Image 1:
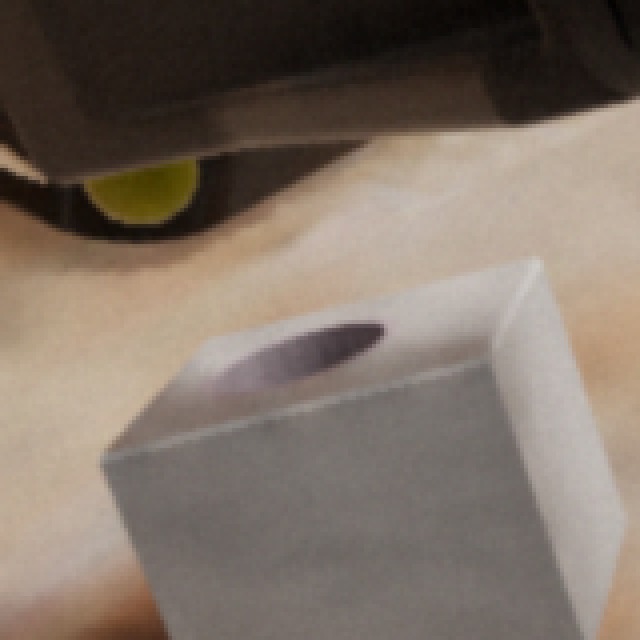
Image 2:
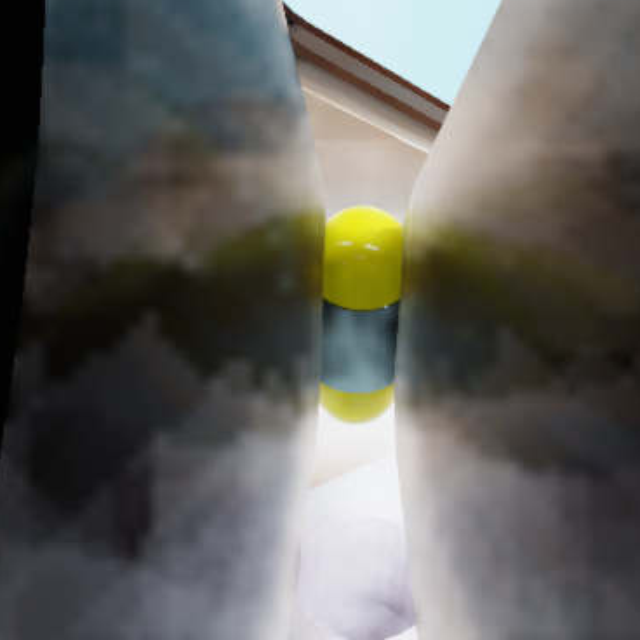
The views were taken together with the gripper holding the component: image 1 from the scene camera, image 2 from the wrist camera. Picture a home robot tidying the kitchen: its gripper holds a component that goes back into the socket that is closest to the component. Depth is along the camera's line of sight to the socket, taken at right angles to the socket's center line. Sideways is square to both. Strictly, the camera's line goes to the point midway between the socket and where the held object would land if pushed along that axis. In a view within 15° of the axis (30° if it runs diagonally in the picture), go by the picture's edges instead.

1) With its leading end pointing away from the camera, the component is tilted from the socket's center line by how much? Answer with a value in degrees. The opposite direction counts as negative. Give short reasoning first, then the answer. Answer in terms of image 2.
Leading end at (354, 411)
20 mm back along its center line: (363, 233)
If it were straight, that would be at (369, 234)
The difference has a component of 0.6 px farther from the camera
At about 7.4 px/mm, that's 0.6 / 7.4 = 0.1 mm
Its tail end leans asin(0.1 / 20) = 0° that way
So: 0

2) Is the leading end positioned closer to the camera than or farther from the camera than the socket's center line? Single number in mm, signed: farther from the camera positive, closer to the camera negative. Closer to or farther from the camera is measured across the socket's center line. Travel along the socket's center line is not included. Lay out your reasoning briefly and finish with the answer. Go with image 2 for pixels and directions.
Image 2: leading end at (354, 411), socket at (364, 575)
Image 1: leading end at (160, 220), socket at (300, 356)
Let g be the gap along the axis, d the offset away from image 2's camera, and s the offset to the right in image 2
s ≈ -2.3 mm
In image 2 it looks 13.6 mm out along the axis: 0.6 g + 0.8 d + 0.01 s = 13.6
In image 1 it looks 13.9 mm out along the axis: 0.97 g + 0.21 d + 0.15 s = 13.9
Solving: g = 13.1 mm, d = 7.2 mm
So: 7.2

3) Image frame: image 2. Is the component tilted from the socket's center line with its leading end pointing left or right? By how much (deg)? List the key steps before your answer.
Leading end at (354, 411)
20 mm back along its center line: (363, 233)
If it were straight, that would be at (369, 234)
The difference has a component of 5.6 px left
At about 12.35 px/mm, that's 5.6 / 12.35 = 0.5 mm
Its tail end leans asin(0.5 / 20) = 1° that way, so its leading end points right
So: 1 degree right
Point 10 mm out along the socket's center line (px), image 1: (258, 242)
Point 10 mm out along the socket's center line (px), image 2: (372, 501)
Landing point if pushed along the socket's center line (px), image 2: (346, 509)
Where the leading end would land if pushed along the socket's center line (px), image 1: (217, 369)
